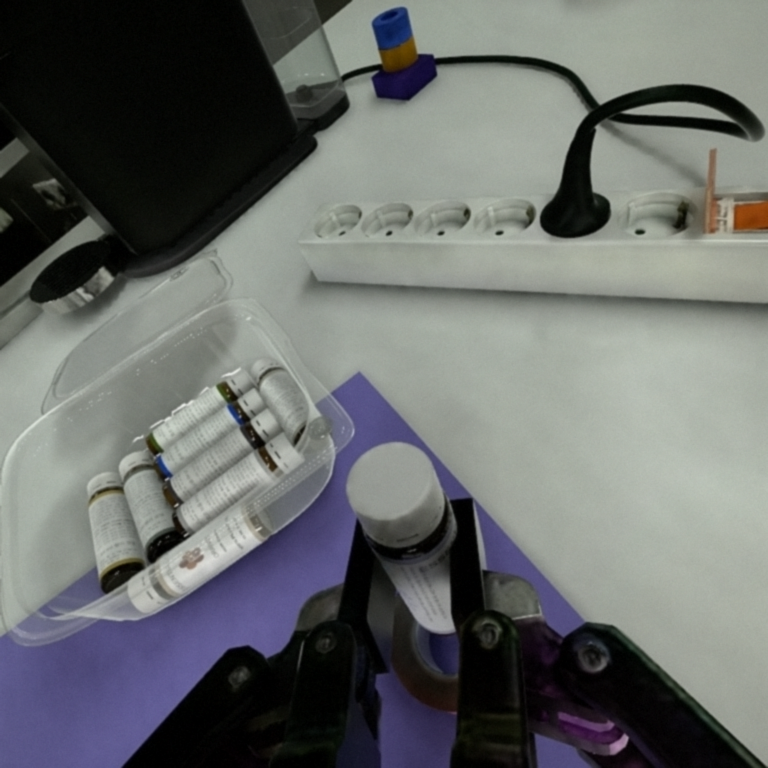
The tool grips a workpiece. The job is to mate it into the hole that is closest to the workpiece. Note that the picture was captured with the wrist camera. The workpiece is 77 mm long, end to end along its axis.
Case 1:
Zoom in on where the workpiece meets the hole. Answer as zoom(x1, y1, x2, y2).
zoom(300, 410, 620, 730)
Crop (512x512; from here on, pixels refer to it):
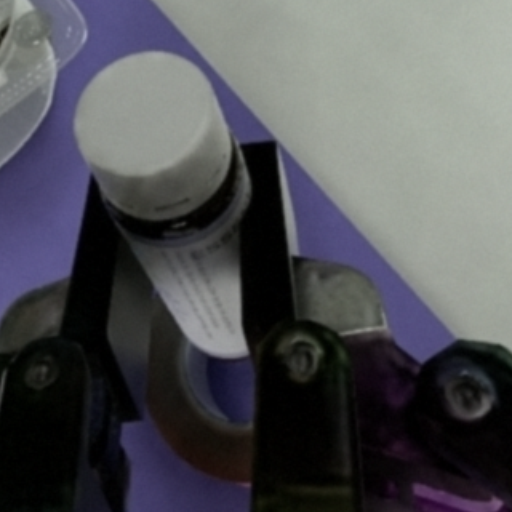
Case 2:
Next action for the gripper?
Swing the workpiece's tail end 2° left and 8° down in the image, pivoting on its leading end. Shift the workpiece 6.2 mm left and 5.1 mm down in the image. Then guide it straight in.
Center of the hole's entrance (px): [237, 358]
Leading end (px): [232, 304]
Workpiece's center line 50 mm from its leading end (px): [181, 195]
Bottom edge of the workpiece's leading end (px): [235, 363]
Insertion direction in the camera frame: [0.30, 0.57, 0.77]
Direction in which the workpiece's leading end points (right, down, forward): [0.26, 0.68, 0.68]
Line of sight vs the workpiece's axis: 22°
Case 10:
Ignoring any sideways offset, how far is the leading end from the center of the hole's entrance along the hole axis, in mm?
Can't tell exactly when looking along the axis: probably 29 to 51 mm. A look from the side would settle it.
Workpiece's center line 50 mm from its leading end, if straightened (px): [170, 239]
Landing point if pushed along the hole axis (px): [260, 334]
